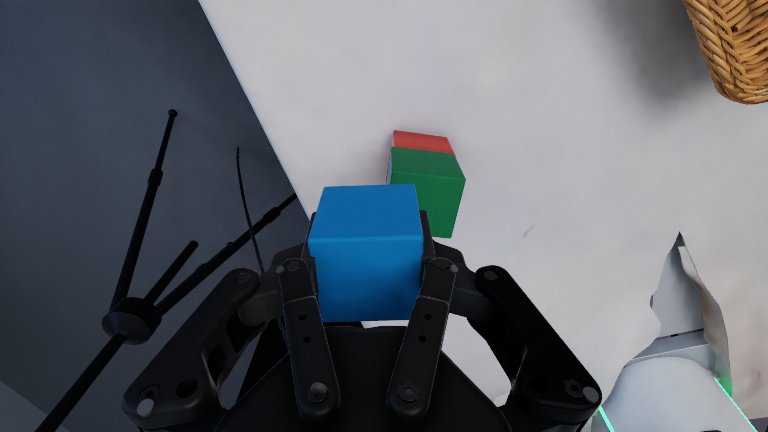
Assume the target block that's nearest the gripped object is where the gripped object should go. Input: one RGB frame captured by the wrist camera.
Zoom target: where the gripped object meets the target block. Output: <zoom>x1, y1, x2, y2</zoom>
<zoom>230, 70, 520, 360</zoom>
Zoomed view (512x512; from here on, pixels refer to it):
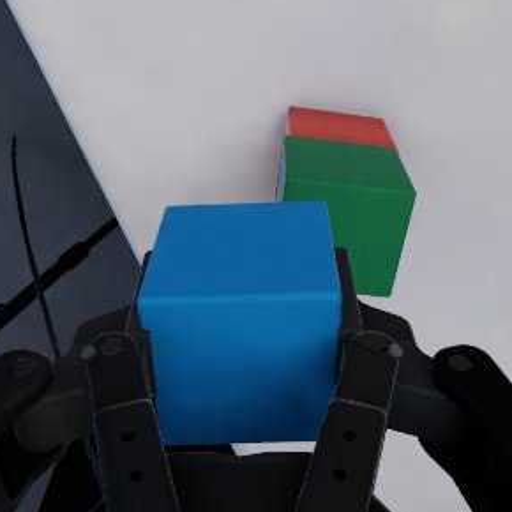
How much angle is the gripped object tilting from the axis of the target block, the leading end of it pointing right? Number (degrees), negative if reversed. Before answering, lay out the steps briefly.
Leading end at (250, 271)
30 mm back along its center line: (247, 330)
If it were straight, that would be at (247, 327)
The difference has a component of 0.7 px left
At about 3.55 px/mm, that's 0.7 / 3.55 = 0.2 mm
Its tail end leans asin(0.2 / 30) = 0° that way
Final answer: 0
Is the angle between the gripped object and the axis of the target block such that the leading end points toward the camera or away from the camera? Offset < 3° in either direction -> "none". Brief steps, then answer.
If it were straight, the gripped object would be seen about 31° from end-on
It's seen about 33° from end-on
Its tail end leans 33 - 31 = 2° away from the camera, so its leading end points toward the camera
Final answer: none
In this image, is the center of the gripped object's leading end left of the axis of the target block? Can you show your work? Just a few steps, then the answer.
Leading end at (250, 271), target block at (341, 242)
Gap along the axis ≈ 44.9 mm
Pushed straight on, it lands at (253, 210)
Its miss has a component of 85.6 px left
Scale that way ≈ 2.58 px/mm
Offset = 85.6 / 2.58 = 33.2 mm
Final answer: yes
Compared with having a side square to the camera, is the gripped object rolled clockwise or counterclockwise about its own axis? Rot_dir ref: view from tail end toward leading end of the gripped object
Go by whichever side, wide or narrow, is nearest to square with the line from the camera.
counterclockwise
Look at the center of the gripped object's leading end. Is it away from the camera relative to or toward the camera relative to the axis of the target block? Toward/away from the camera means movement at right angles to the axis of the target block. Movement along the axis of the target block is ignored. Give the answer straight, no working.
toward
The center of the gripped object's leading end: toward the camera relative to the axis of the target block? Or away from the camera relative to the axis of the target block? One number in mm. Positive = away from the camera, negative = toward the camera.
-17.2
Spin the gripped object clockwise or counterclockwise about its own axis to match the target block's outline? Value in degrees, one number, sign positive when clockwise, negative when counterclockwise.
9
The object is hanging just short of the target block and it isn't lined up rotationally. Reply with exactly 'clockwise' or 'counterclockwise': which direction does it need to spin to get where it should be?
clockwise
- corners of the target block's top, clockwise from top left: (286, 177), (418, 192), (391, 299), (271, 287)
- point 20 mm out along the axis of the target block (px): (347, 268)
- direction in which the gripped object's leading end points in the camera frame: [0.00, -0.53, 0.85]
